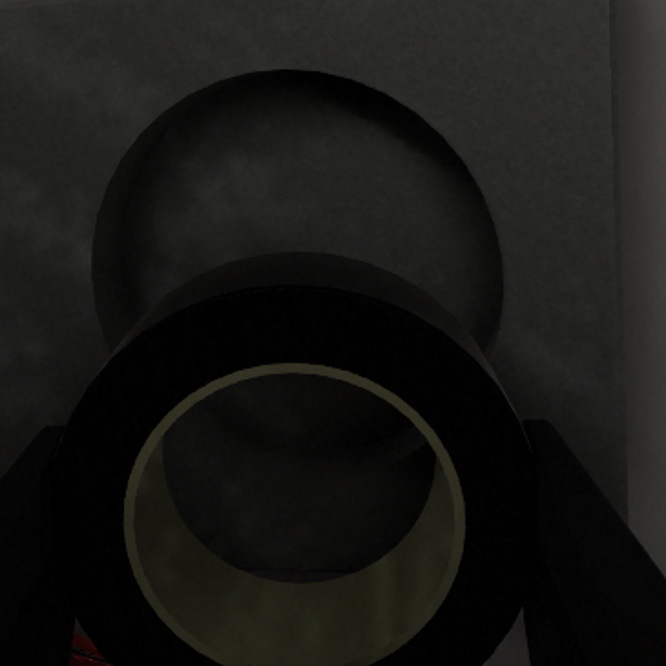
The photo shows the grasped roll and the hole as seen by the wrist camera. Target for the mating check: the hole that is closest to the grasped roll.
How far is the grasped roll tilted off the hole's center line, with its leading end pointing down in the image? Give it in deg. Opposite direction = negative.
1

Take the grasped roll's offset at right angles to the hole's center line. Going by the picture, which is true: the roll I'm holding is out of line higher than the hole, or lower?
lower

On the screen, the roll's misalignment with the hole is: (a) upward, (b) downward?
(b) downward

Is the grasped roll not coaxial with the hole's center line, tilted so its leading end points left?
Yes

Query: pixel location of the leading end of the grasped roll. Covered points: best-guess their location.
(298, 457)

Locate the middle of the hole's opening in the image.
(288, 284)

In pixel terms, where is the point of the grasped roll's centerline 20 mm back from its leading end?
(294, 523)

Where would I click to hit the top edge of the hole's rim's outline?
(287, 69)

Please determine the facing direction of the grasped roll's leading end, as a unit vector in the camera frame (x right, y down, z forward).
[0.02, -0.20, 0.98]

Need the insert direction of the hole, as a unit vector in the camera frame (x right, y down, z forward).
[0.21, -0.21, 0.95]

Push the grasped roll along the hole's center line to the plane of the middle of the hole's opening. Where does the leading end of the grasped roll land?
(317, 424)

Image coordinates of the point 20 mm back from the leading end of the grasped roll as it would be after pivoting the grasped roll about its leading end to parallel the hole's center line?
(261, 524)
